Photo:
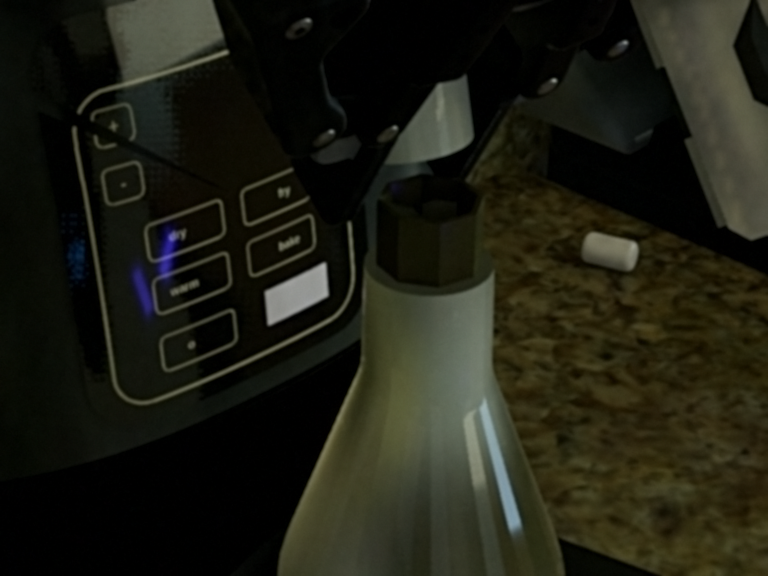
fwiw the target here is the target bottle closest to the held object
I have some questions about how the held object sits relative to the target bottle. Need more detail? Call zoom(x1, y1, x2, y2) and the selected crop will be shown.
zoom(270, 50, 510, 290)
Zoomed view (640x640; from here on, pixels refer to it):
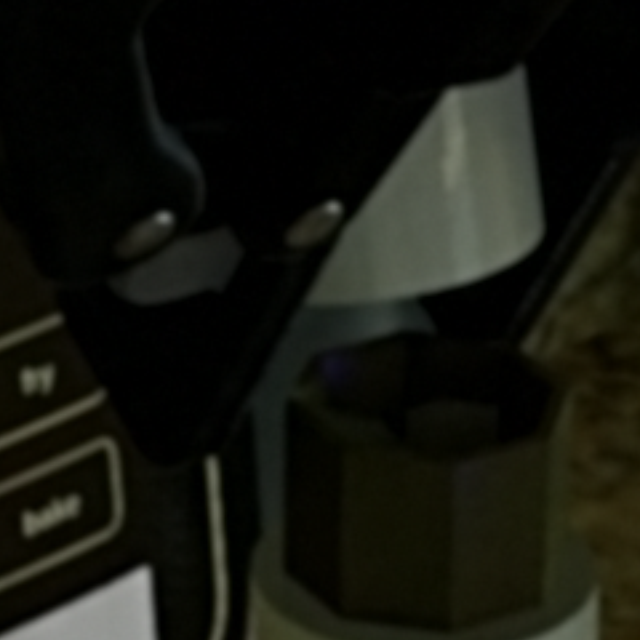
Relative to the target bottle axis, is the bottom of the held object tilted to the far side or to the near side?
near side
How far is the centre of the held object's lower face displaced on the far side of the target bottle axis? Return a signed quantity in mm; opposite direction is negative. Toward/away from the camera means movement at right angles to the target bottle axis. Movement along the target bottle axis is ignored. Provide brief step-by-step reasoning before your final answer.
Bottom at (365, 245), target bottle at (429, 396)
Gap along the axis ≈ 12.3 mm
Pushed straight on, it lands at (363, 371)
Its miss has a component of 23.6 px to the far side
Scale that way ≈ 5.38 px/mm
Offset = 23.6 / 5.38 = 4.4 mm
=> +4.4
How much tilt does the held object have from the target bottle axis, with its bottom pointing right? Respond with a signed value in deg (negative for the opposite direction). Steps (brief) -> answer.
Bottom at (365, 245)
10 mm back along its center line: (352, 134)
If it were straight, that would be at (367, 140)
The difference has a component of 15.3 px left
At about 11.69 px/mm, that's 15.3 / 11.69 = 1.3 mm
Its top leans asin(1.3 / 10) = 7° that way, so its bottom points right
=> +7
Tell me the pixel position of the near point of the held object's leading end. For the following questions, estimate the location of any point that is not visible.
(359, 302)
